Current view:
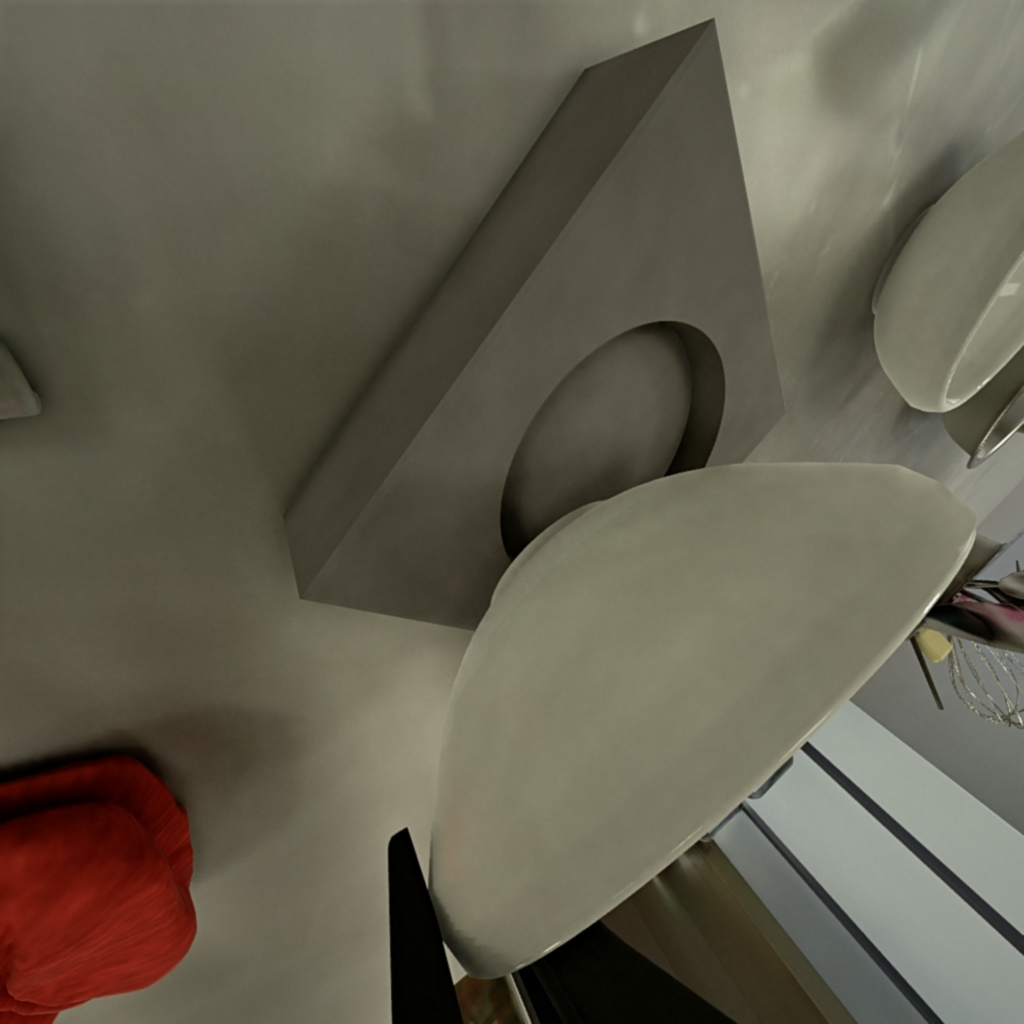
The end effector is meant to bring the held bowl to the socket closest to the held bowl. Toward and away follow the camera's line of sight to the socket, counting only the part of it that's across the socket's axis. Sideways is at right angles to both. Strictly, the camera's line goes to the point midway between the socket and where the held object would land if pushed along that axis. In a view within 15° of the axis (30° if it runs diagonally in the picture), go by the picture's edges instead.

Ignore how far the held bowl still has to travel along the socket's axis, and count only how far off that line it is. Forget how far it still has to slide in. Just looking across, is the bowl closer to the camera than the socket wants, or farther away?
closer
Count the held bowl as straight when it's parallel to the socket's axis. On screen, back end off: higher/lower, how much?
Lower, 3°
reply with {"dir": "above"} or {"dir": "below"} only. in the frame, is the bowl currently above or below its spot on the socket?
{"dir": "below"}
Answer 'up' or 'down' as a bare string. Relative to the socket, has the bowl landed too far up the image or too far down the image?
down
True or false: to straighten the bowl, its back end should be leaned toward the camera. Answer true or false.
true
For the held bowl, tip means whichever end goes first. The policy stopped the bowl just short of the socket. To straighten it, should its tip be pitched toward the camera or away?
Its tip should be pitched away from the camera.
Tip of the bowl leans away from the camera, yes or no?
No
